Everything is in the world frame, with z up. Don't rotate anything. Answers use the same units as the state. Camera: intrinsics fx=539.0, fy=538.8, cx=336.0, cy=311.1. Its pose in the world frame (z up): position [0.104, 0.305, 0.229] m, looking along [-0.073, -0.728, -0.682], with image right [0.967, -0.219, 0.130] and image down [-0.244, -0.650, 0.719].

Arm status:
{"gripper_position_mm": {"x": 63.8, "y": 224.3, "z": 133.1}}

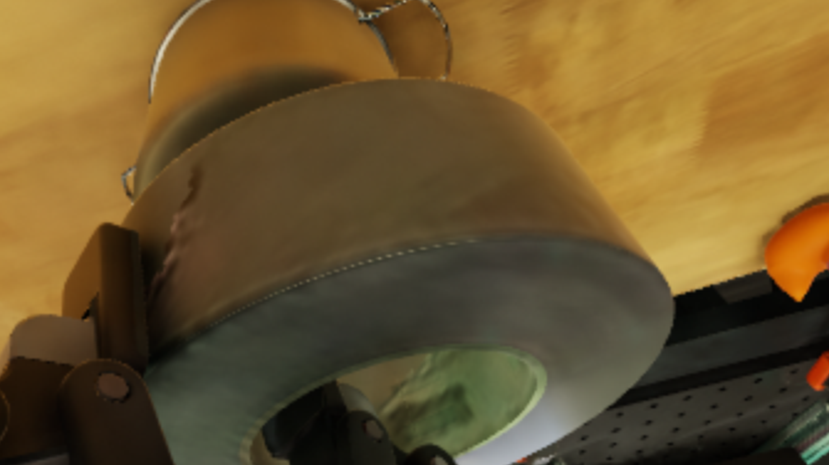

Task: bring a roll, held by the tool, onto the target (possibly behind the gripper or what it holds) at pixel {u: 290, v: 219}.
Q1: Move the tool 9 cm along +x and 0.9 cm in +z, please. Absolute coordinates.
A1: {"x": 153.8, "y": 224.3, "z": 142.1}
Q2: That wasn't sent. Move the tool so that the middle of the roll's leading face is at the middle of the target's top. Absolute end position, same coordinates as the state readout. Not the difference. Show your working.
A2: Now at {"x": 63.8, "y": 224.3, "z": 133.1}
Move by {"x": -12.7, "y": 20.3, "z": -16.2}
x: 63.8 - 12.7 = 51.1
y: 224.3 + 20.3 = 244.6
z: 133.1 - 16.2 = 116.9
So: {"x": 51.1, "y": 244.6, "z": 116.9}
